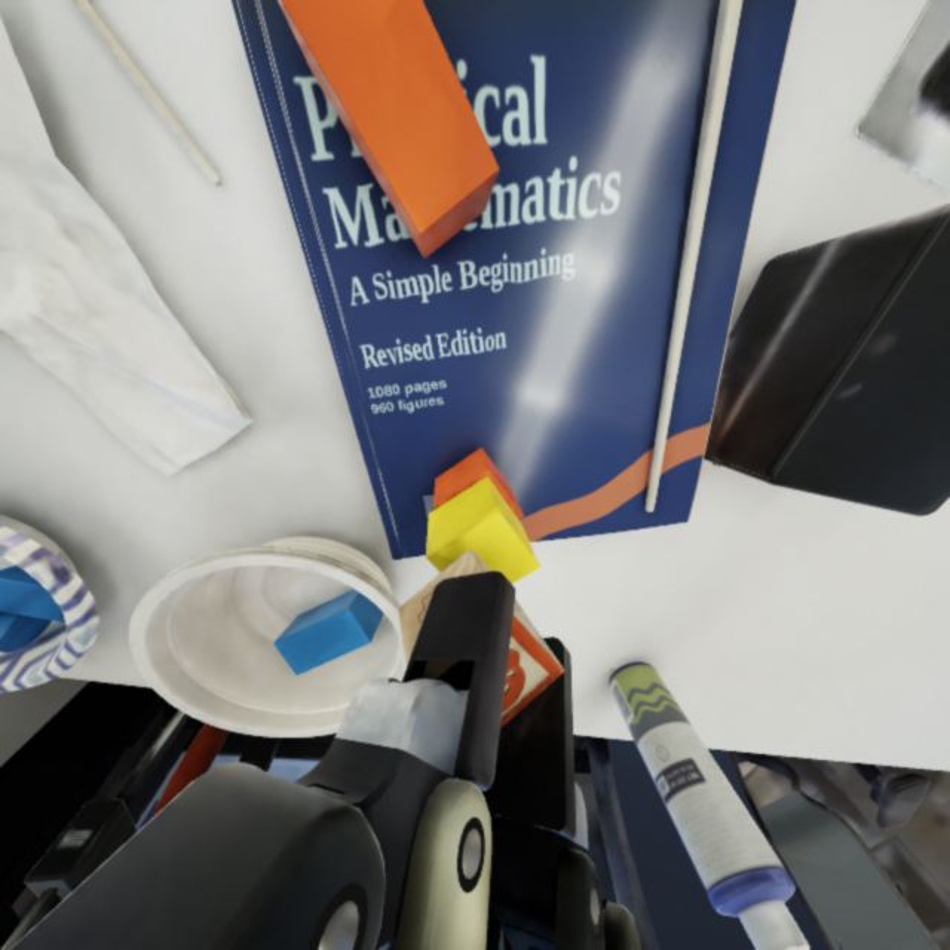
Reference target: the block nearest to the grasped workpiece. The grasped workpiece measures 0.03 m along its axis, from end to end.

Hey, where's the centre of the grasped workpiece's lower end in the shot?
(460, 603)
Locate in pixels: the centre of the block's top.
(485, 563)
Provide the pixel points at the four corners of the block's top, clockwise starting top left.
(424, 557), (500, 511), (542, 568), (472, 608)
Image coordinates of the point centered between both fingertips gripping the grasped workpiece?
(506, 615)
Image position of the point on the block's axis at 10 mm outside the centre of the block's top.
(488, 583)
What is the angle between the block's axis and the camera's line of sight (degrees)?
40 degrees
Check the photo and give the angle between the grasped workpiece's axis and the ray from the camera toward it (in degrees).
43 degrees
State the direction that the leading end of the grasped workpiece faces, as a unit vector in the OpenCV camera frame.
[-0.32, -0.29, 0.90]
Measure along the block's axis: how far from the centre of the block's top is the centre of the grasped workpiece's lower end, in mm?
9.2 mm
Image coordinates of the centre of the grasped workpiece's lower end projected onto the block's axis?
(488, 581)
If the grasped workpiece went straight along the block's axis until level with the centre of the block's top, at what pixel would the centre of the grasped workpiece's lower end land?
(458, 583)
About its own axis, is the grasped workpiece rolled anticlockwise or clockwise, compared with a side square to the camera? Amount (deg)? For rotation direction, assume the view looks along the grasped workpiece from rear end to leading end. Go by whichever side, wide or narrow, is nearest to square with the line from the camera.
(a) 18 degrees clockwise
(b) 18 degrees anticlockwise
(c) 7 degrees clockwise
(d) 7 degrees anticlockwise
b
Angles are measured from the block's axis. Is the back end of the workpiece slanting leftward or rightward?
It slants rightward.
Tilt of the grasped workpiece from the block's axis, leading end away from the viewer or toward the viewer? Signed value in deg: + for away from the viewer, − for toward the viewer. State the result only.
+4
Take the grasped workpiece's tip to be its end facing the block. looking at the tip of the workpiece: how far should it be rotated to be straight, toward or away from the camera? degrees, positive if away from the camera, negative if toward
-4°
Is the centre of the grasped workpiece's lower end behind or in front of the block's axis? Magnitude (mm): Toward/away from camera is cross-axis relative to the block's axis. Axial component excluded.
behind, 7.3 mm
